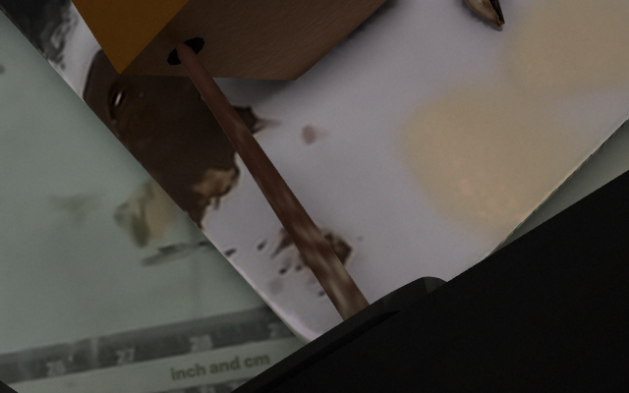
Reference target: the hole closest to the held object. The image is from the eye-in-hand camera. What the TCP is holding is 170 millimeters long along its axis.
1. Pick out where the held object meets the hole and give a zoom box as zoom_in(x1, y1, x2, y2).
zoom_in(80, 0, 310, 230)
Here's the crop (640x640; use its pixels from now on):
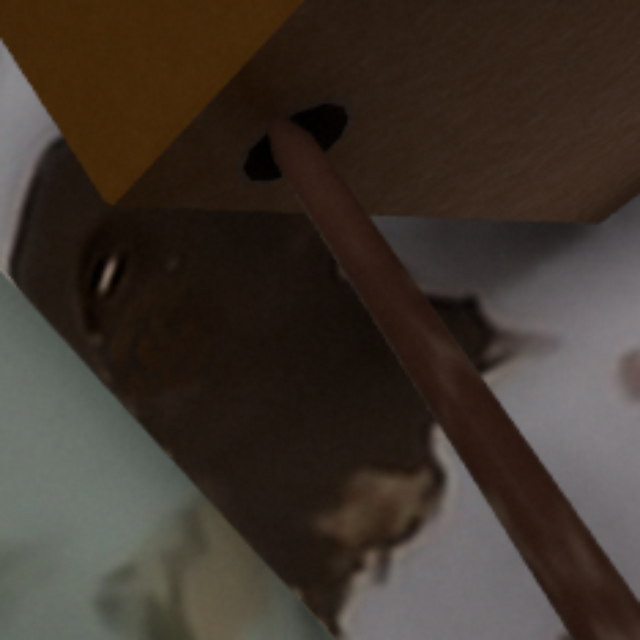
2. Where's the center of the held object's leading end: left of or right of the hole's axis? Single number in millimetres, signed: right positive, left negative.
-0.4
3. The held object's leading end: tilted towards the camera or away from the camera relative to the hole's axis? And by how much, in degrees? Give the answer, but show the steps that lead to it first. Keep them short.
Leading end at [277, 124]
30 mm back along its center line: [520, 490]
If it were straight, that would be at [517, 485]
The difference has a component of 7.2 px away from the camera
At about 3.15 px/mm, that's 7.2 / 3.15 = 2.3 mm
Its back end leans asin(2.3 / 30) = 4° that way, so its leading end points towards the camera
Answer: 4 deg towards
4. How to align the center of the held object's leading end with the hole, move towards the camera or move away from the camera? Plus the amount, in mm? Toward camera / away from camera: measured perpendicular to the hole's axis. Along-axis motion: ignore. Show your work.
Leading end at [277, 124], hole at [296, 143]
Gap along the axis ≈ 0.8 mm
Pushed straight in, it lands at [271, 115]
Its miss has a component of 36.8 px towards the camera
Scale that way ≈ 6.22 px/mm
Offset = 36.8 / 6.22 = 5.9 mm
Answer: 5.9 mm away
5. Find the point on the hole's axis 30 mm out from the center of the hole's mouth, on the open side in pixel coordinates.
[525, 488]
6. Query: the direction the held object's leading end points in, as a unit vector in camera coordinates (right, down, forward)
[-0.55, -0.83, 0.07]
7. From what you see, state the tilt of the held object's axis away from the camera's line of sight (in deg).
70
